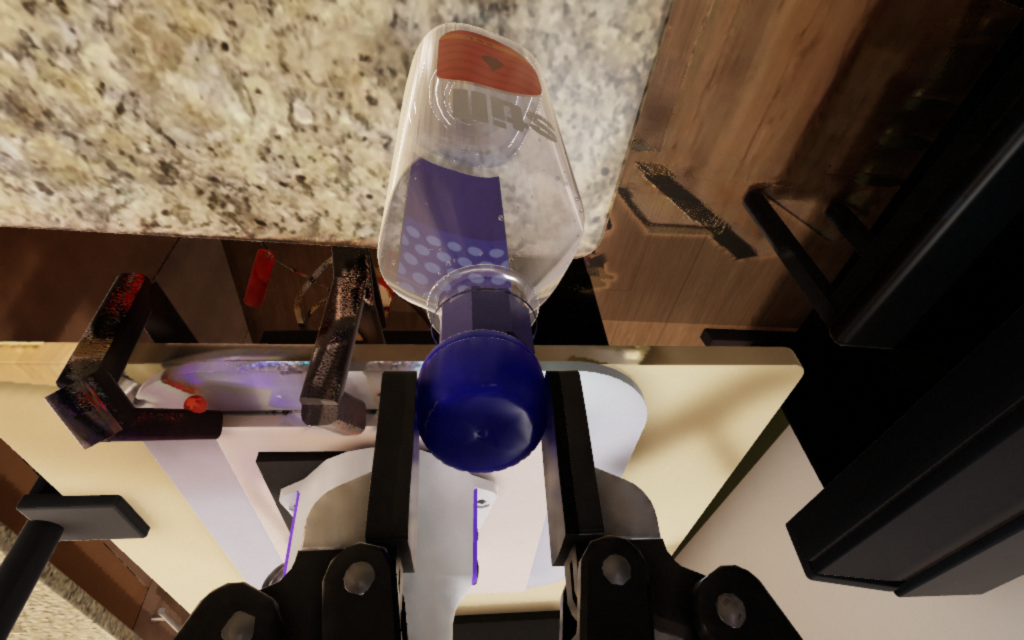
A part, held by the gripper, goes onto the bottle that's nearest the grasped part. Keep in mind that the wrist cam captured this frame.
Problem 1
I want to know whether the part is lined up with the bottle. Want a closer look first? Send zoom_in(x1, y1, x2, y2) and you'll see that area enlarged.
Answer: zoom_in(340, 290, 590, 540)
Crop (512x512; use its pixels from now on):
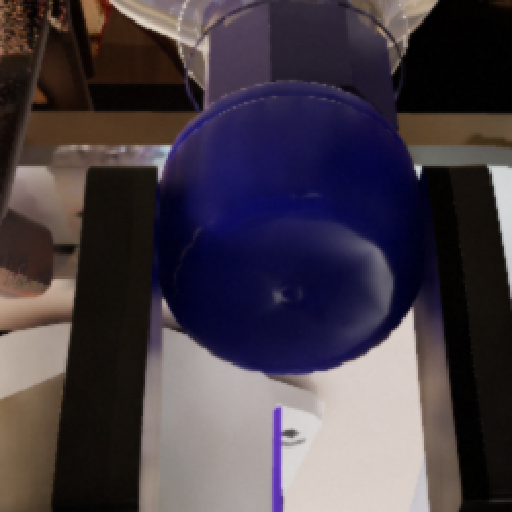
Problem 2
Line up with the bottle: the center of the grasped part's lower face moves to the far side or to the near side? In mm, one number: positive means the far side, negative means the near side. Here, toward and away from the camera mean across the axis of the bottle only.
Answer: 2.0
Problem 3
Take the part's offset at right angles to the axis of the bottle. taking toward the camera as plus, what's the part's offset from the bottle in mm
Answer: +2.0 mm
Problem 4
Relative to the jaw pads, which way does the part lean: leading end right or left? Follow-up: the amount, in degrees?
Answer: 0°
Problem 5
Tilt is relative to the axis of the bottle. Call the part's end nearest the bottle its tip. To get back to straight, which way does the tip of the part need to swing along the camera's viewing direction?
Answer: Toward the camera
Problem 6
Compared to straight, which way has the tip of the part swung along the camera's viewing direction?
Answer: Away from the camera
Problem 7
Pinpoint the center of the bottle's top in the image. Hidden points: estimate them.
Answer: (299, 148)
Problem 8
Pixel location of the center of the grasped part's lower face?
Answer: (288, 181)
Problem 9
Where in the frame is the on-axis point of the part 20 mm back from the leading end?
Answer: (294, 291)
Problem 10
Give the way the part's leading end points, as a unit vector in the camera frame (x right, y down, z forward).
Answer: [-0.09, -0.51, 0.86]
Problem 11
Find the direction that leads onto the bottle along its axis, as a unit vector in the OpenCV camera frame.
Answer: [-0.07, -0.70, 0.71]
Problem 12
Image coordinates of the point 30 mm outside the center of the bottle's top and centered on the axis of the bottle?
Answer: (309, 353)
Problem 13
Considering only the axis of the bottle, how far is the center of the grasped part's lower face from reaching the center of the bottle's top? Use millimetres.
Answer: 7.0 mm
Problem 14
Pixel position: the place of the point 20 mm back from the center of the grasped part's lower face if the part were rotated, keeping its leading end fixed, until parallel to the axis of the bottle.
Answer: (293, 320)
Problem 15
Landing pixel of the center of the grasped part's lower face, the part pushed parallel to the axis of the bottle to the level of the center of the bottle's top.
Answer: (286, 139)
